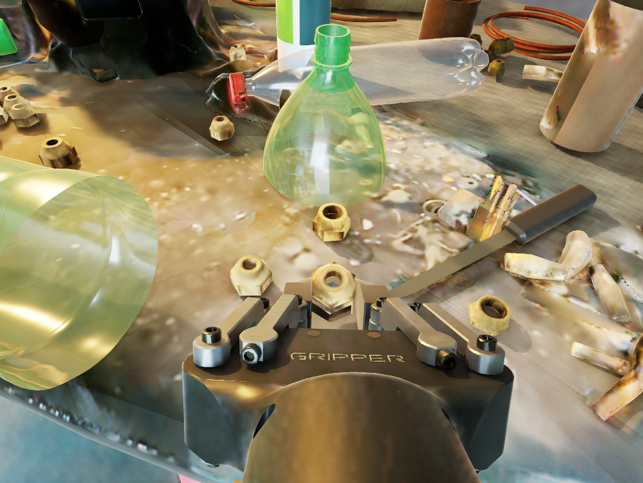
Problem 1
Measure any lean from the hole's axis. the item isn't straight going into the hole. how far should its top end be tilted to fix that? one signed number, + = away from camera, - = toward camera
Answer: +15.7°
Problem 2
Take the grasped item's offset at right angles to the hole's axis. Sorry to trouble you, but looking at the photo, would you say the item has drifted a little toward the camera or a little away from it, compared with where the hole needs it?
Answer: toward
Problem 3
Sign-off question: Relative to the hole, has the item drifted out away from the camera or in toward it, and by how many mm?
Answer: In toward the camera, 3 mm
